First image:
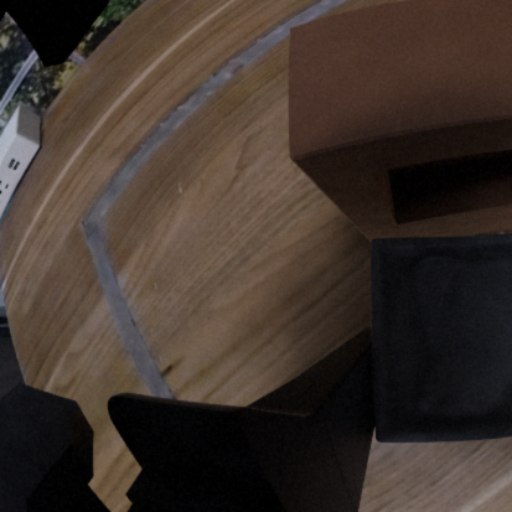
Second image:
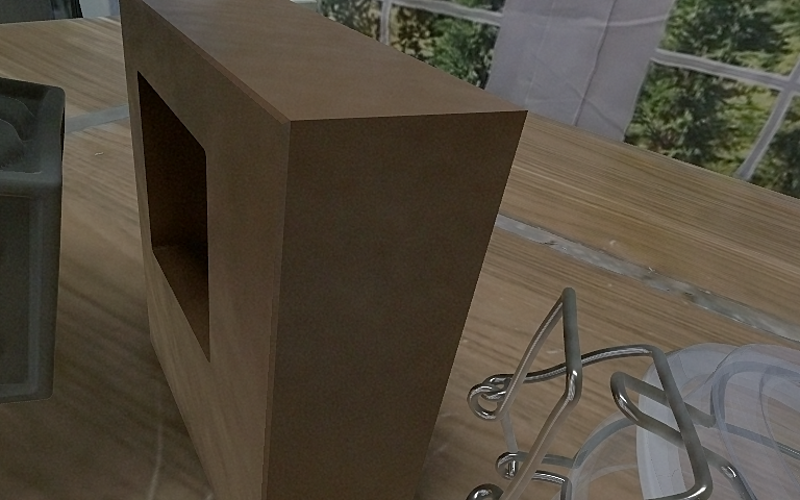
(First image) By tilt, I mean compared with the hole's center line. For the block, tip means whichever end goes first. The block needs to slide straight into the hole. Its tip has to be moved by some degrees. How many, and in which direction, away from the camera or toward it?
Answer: 10 degrees, toward the camera.

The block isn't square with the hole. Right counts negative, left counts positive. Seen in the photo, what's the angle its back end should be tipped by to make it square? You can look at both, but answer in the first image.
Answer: -6°

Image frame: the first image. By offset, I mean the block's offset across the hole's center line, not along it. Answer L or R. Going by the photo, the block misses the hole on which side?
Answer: L

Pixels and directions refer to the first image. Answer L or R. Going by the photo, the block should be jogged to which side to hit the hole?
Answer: R

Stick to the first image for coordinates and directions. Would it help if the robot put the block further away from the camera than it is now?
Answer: No

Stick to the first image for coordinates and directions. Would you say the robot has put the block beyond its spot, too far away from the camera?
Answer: Yes
